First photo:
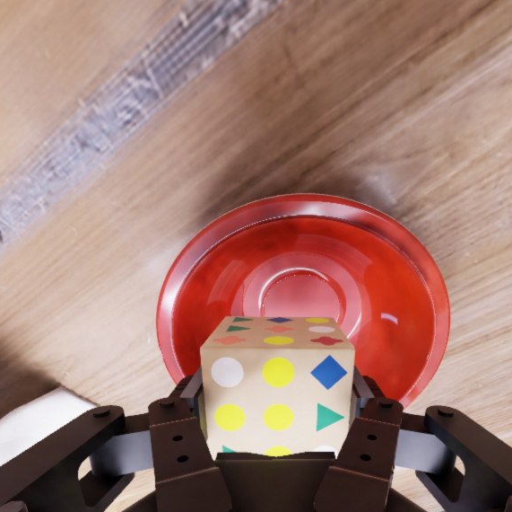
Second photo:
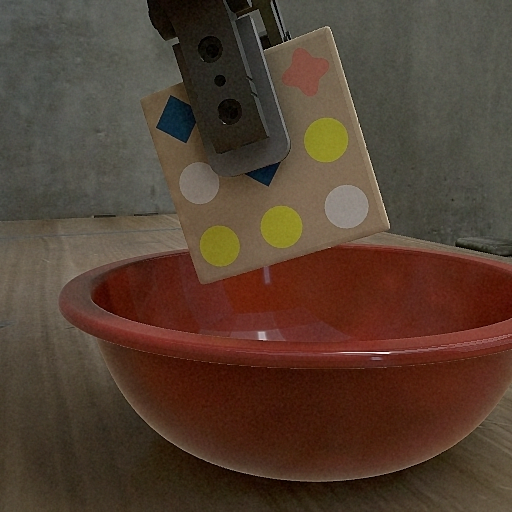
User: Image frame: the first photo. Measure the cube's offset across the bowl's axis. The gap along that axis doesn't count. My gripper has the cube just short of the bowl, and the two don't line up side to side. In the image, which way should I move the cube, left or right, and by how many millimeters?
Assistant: Right, 13.1 mm
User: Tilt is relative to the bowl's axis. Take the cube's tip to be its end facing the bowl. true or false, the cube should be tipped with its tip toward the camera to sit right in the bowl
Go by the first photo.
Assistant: true
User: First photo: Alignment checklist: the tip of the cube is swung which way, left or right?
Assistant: left
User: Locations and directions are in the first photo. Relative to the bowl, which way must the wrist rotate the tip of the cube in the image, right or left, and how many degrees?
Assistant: Right, 1.6 degrees
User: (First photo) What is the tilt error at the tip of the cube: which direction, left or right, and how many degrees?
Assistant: Left, 1.6°
